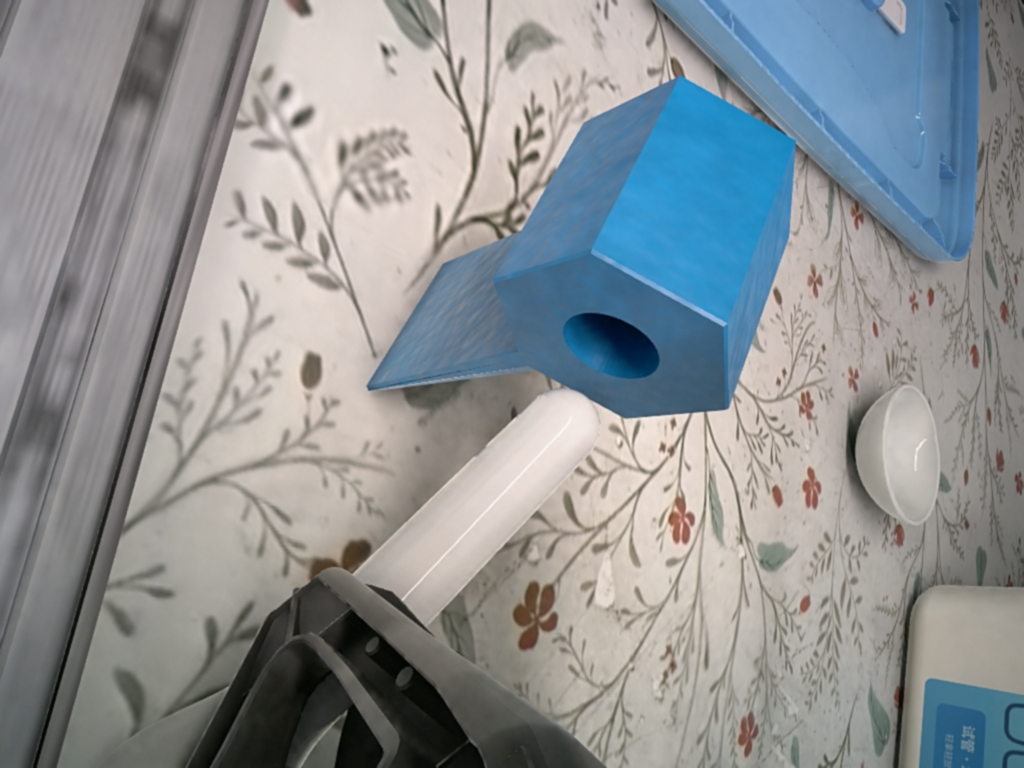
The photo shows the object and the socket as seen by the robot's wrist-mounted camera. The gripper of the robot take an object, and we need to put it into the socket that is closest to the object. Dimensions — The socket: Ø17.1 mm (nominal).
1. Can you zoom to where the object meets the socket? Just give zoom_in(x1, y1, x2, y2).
zoom_in(330, 210, 830, 710)
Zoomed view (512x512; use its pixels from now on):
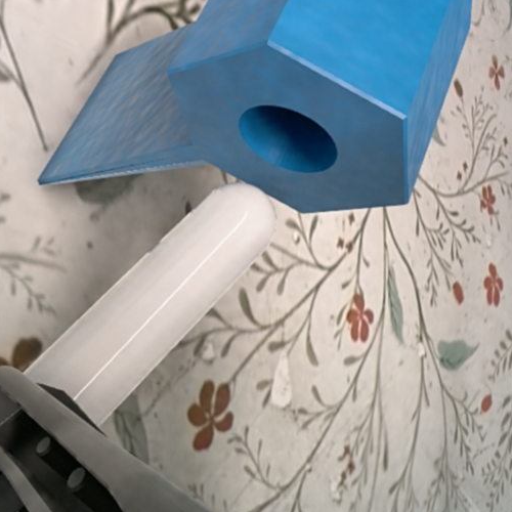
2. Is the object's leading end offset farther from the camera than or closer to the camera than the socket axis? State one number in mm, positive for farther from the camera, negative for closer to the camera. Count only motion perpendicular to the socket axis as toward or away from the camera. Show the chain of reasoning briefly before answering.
Leading end at (264, 194), socket at (287, 140)
Gap along the axis ≈ 6.4 mm
Pushed straight in, it lands at (277, 165)
Its miss has a component of 26.5 px farther from the camera
Scale that way ≈ 3.15 px/mm
Offset = 26.5 / 3.15 = 8.4 mm
So: 8.4
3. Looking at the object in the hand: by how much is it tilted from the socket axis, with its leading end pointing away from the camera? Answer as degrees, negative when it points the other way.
-12
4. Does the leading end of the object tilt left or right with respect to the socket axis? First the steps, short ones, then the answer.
Leading end at (264, 194)
30 mm back along its center line: (137, 321)
If it were straight, that would be at (192, 351)
The difference has a component of 63.7 px left
At about 6.39 px/mm, that's 63.7 / 6.39 = 10.0 mm
Its rear end leans asin(10.0 / 30) = 19° that way, so its leading end points right
So: Right
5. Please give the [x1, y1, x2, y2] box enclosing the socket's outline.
[238, 105, 337, 172]
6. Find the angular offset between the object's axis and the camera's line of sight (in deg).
74
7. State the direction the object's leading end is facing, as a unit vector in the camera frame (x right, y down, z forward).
[0.70, -0.68, 0.22]
